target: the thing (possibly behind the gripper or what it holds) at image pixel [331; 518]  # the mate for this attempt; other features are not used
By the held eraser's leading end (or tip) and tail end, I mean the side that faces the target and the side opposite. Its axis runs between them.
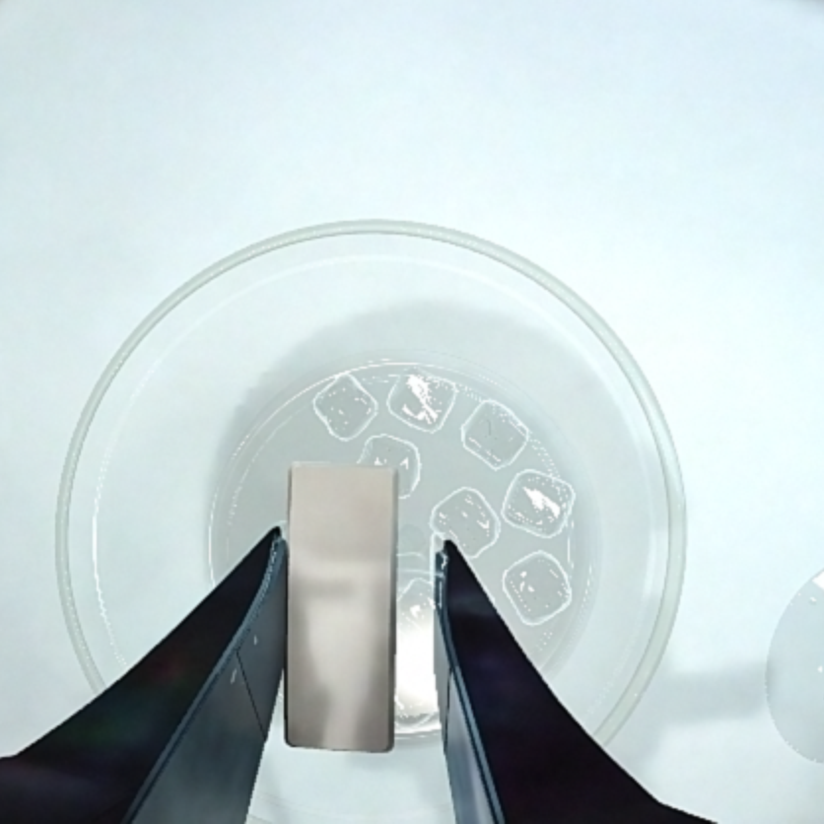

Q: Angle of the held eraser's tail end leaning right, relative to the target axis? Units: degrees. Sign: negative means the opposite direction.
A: 8
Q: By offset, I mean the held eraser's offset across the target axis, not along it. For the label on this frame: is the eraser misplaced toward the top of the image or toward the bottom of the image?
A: Bottom
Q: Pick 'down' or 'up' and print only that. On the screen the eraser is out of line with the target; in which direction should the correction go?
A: up
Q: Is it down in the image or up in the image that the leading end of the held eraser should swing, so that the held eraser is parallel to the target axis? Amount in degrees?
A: Down, 7°
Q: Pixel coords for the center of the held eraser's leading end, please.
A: (344, 604)
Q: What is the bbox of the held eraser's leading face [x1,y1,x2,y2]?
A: [293, 465, 399, 736]
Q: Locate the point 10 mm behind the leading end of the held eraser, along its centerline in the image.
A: (338, 612)
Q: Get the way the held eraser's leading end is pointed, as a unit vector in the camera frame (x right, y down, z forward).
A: [-0.02, 0.27, 0.96]
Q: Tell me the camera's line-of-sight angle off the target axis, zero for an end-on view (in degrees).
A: 17°
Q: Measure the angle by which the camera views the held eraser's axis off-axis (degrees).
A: 10°
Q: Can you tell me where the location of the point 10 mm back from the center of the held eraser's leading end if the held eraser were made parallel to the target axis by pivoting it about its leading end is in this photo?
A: (330, 605)
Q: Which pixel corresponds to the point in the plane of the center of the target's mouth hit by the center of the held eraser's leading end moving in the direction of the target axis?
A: (364, 603)
